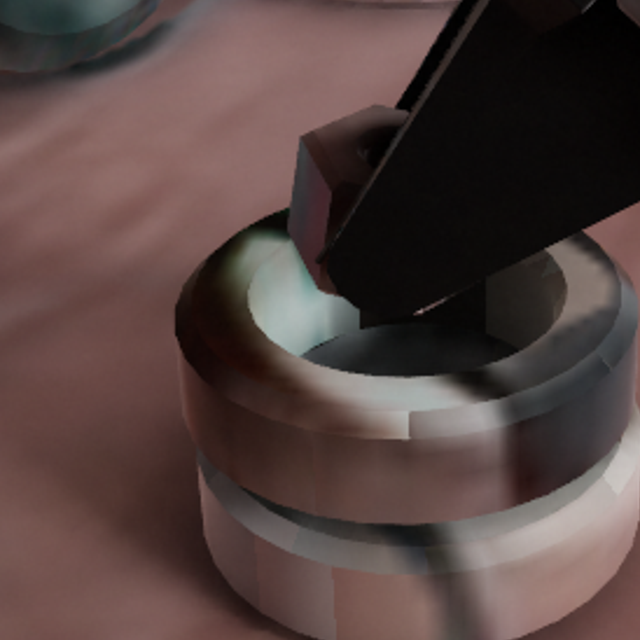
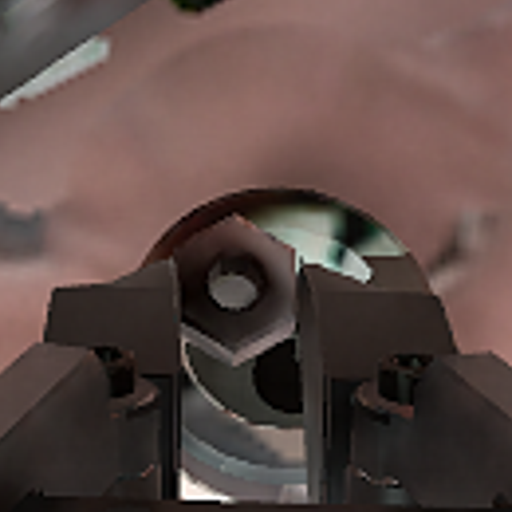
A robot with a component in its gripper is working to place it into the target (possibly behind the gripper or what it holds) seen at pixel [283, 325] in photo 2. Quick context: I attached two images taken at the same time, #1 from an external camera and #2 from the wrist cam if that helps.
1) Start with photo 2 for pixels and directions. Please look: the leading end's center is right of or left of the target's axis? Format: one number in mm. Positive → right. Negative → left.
-6
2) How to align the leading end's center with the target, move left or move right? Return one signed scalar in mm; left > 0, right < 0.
-6
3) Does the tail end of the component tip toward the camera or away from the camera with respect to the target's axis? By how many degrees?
10 deg toward
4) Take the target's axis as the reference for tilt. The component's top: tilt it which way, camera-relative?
Away from the camera.
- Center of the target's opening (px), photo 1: (409, 289)
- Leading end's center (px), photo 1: (386, 261)
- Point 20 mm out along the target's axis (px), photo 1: (403, 67)
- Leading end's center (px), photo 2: (232, 300)
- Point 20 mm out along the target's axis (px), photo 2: (293, 257)
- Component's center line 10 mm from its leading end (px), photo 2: (235, 281)
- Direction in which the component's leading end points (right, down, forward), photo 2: [0.04, 0.36, 0.93]
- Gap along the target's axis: 6 mm
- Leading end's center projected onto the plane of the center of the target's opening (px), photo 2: (230, 321)
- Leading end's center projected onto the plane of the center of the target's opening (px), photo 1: (388, 330)
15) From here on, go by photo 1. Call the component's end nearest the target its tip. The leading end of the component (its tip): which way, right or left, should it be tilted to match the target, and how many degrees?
Right, 10°
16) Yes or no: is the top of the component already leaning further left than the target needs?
no
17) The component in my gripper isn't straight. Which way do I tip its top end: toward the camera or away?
Away from the camera.
